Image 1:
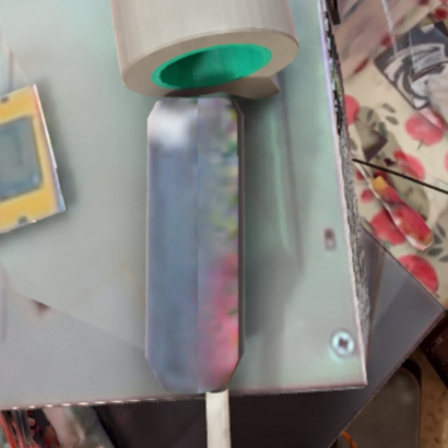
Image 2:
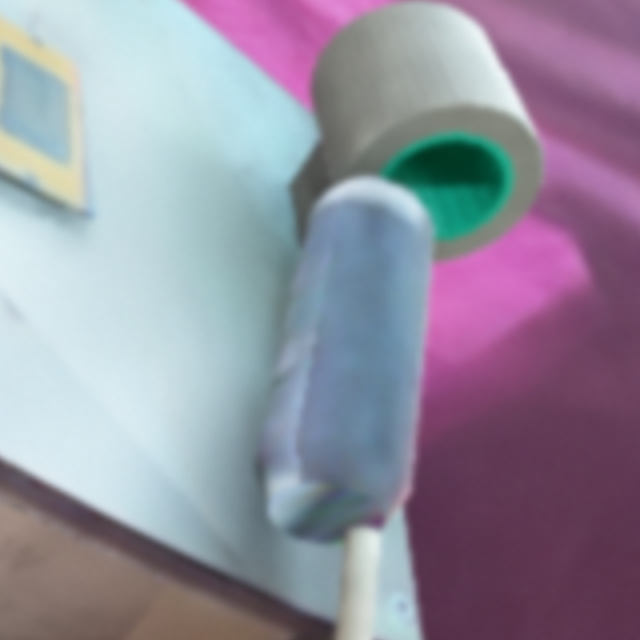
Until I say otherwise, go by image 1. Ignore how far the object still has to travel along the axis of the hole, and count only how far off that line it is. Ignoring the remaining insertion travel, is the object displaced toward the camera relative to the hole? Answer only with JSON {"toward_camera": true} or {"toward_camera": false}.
{"toward_camera": false}

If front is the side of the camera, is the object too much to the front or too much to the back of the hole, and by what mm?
Too much to the back, 12.6 mm.

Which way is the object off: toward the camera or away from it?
Away from the camera, 12.6 mm.

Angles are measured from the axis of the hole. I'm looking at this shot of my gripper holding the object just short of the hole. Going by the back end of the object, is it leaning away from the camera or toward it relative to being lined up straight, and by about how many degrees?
Away from the camera, 12.7°

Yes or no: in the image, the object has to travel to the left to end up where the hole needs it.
No

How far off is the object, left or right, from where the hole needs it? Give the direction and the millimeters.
4.7 mm left

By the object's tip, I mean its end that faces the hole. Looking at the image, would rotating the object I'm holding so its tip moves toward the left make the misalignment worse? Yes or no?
No

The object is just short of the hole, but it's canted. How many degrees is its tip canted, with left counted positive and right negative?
-9.7°
